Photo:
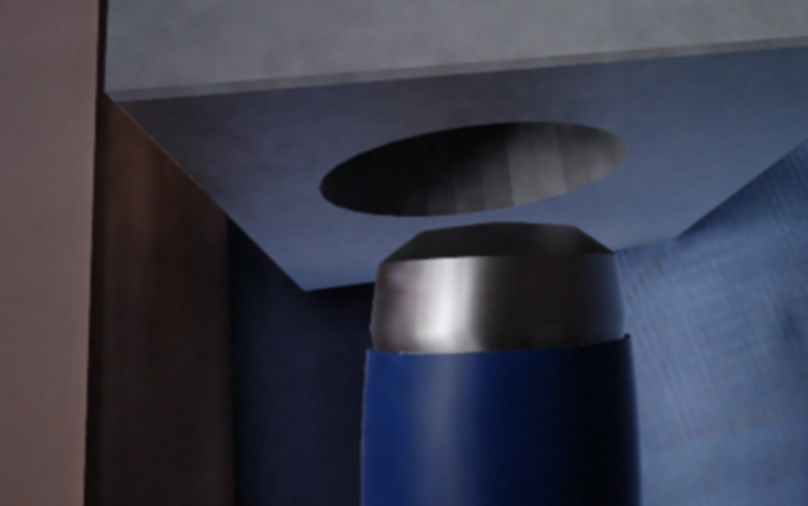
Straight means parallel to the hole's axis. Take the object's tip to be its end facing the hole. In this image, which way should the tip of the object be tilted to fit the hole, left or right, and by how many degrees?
Left, 6 degrees
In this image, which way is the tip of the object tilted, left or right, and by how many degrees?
Right, 6 degrees
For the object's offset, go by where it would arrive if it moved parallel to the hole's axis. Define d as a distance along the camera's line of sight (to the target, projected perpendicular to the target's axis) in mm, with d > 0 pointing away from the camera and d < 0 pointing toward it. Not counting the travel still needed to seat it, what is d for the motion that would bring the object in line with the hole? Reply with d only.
-1.6
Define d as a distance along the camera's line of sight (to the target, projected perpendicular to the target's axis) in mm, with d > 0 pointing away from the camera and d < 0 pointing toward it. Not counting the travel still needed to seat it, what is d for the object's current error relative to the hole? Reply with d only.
1.6
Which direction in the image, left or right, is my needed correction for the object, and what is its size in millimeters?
Left, 1.5 mm
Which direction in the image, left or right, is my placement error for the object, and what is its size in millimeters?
Right, 1.5 mm
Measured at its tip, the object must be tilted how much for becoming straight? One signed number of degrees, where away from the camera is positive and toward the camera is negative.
+8°
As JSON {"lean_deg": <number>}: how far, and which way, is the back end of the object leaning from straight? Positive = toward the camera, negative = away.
{"lean_deg": -8}
